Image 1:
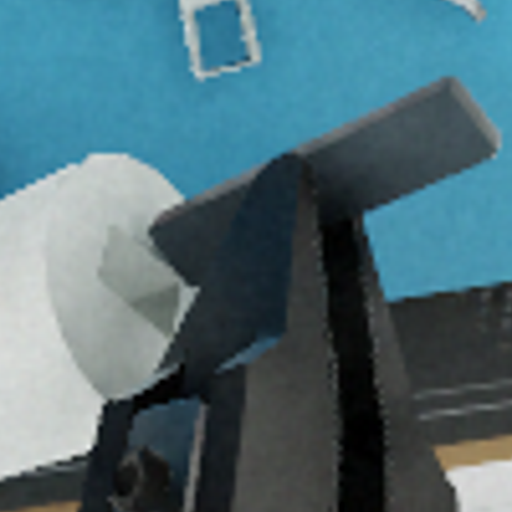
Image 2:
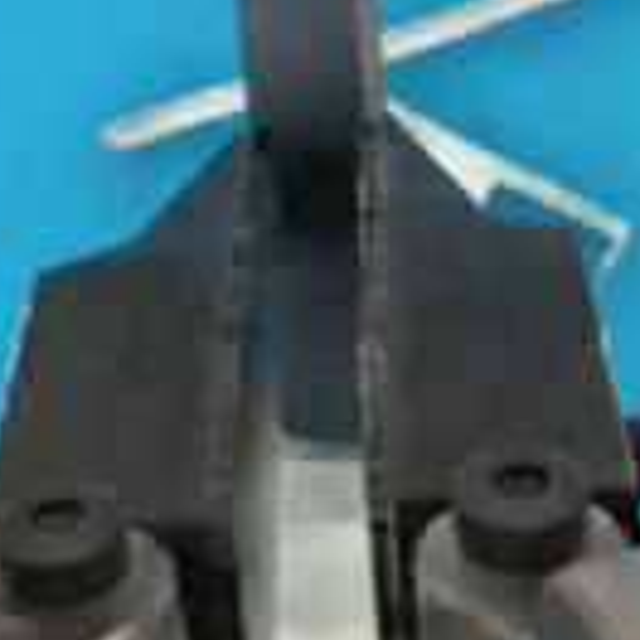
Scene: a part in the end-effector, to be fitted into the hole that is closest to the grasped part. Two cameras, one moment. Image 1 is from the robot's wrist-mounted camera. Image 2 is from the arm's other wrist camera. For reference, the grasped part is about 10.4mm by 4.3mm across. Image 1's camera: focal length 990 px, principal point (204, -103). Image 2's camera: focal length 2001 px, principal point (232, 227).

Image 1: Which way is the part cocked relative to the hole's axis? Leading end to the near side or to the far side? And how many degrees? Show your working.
If it were straight, the part would be seen about 53° from end-on
It's seen about 50° from end-on
Its back end leans 53 - 50 = 3° to the near side, so its leading end points to the far side
=> 3° to the far side
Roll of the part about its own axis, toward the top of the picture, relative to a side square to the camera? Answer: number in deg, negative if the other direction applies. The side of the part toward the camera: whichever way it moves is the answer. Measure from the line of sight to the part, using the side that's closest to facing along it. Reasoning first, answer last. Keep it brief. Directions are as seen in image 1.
Across its leading end, its midline runs from (149, 222) to (193, 281)
Square to the camera, that would run from (157, 215) to (186, 288)
So it's rolled about 22° toward the bottom of the picture
=> -22
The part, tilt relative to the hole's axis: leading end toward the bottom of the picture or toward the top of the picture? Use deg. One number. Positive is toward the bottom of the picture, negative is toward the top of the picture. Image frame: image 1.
2
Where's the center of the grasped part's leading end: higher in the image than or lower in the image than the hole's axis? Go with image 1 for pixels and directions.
higher
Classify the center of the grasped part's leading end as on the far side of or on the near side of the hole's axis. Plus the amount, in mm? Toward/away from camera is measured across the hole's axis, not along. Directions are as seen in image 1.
5.1 mm to the far side
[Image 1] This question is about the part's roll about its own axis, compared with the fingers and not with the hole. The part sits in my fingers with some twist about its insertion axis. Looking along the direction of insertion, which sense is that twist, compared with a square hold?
Clockwise
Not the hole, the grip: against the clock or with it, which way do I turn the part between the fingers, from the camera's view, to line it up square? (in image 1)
against
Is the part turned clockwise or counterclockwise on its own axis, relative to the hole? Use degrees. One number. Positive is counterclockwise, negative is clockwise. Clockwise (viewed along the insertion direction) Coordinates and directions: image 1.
-19
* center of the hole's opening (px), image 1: (141, 280)
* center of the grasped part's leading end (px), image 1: (171, 252)
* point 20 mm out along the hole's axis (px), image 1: (258, 233)
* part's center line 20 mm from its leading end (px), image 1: (281, 201)
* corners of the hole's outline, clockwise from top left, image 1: (111, 220), (183, 282), (171, 341), (96, 278)
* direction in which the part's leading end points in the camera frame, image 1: [-0.72, 0.50, 0.48]
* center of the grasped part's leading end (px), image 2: (347, 434)
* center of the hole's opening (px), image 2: (317, 492)
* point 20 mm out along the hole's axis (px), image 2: (309, 268)
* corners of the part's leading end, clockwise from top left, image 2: (300, 412), (416, 429), (397, 457), (279, 439)
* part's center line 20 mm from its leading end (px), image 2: (325, 213)
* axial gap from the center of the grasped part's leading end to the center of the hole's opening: 2.4 mm
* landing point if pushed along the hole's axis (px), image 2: (348, 459)
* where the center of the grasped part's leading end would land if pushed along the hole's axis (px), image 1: (158, 257)
